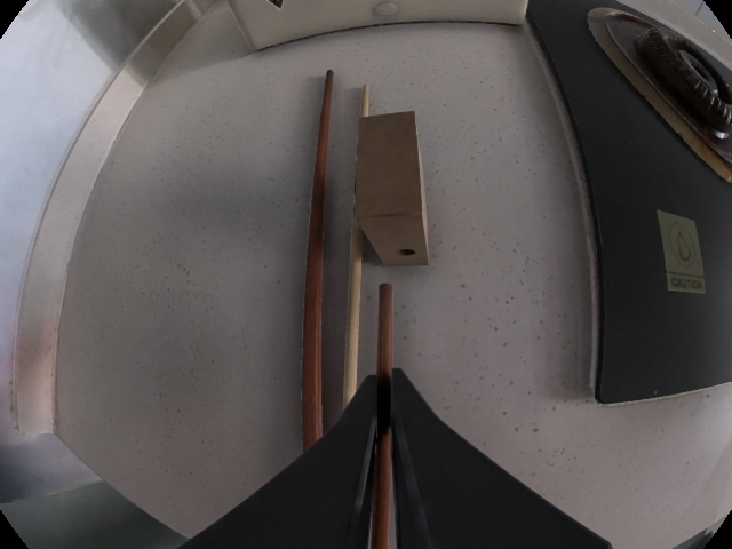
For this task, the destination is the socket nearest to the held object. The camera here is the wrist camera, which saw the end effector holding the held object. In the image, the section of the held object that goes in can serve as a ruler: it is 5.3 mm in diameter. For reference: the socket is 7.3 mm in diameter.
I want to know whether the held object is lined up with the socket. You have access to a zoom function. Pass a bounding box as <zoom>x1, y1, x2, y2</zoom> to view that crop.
<zoom>310, 200, 490, 380</zoom>
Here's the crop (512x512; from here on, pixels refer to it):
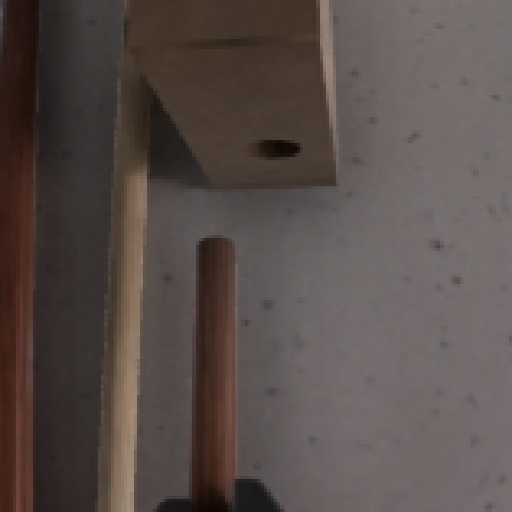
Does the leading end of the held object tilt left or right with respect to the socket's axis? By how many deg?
0 degrees
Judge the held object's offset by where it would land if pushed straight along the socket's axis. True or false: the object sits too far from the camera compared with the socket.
False
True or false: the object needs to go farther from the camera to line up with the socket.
True
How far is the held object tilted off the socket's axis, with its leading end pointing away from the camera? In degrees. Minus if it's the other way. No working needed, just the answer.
0
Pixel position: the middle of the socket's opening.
(273,149)
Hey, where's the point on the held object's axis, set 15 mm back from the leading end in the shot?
(214,368)
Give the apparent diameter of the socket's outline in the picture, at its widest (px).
59
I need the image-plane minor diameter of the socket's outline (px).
19
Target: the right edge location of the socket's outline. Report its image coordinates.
(302,149)
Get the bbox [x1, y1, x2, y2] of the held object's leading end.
[194, 234, 236, 244]
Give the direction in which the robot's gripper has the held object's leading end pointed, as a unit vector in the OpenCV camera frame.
[0.02, -0.97, 0.26]
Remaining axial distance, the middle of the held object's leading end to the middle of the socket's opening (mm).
13 mm
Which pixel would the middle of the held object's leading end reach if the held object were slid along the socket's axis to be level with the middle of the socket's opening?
(216,137)
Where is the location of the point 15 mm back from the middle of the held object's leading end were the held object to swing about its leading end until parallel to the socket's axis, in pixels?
(214,368)
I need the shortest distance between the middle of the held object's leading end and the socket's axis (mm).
8
